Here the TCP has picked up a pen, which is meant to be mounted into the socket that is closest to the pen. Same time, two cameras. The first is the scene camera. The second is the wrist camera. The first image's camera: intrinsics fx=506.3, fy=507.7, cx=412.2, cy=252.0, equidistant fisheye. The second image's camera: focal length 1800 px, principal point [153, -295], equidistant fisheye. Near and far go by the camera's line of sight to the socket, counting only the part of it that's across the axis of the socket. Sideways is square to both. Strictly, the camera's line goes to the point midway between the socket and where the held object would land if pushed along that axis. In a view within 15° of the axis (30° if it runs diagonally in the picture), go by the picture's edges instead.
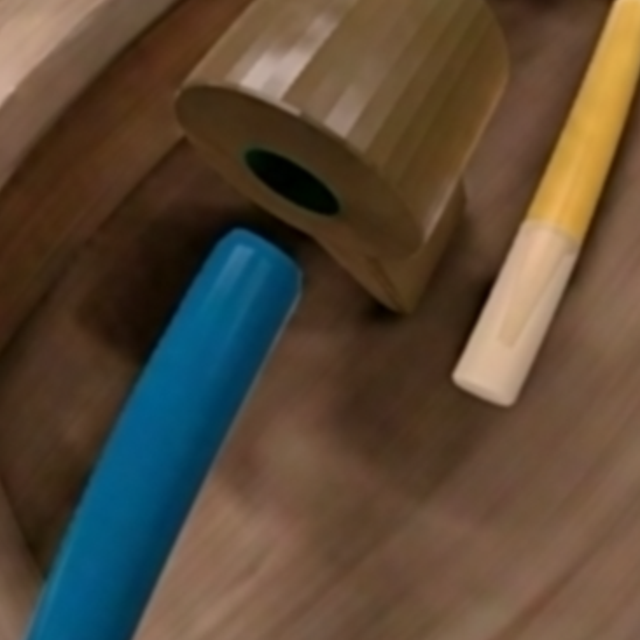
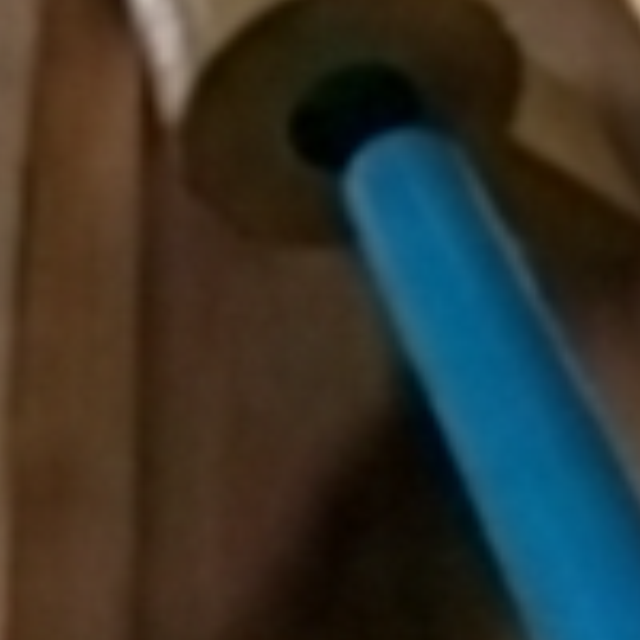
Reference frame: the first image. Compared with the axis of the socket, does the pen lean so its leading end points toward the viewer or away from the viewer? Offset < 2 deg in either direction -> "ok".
away
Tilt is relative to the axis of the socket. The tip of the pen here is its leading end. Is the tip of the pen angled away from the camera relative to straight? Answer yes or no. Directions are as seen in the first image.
yes
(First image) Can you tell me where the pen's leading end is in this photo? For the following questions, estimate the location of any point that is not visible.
[267, 251]
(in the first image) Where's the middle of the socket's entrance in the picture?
[291, 183]
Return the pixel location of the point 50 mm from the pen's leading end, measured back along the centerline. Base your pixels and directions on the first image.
[115, 544]
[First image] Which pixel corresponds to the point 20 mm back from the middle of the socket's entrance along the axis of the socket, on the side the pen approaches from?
[225, 292]
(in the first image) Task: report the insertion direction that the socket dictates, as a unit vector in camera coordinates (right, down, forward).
[0.44, -0.84, 0.31]
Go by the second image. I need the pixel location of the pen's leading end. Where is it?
[396, 168]
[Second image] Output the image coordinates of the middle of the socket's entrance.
[354, 118]
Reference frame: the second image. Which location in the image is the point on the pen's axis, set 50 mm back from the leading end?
[524, 435]
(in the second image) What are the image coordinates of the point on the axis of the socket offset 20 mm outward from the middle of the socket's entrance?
[398, 221]
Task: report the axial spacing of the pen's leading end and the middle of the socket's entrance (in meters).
0.0112 m
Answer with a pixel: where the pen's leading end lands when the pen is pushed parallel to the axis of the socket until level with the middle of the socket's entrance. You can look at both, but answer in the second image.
[372, 112]
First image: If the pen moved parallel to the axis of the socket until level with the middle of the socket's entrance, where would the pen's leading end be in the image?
[303, 191]
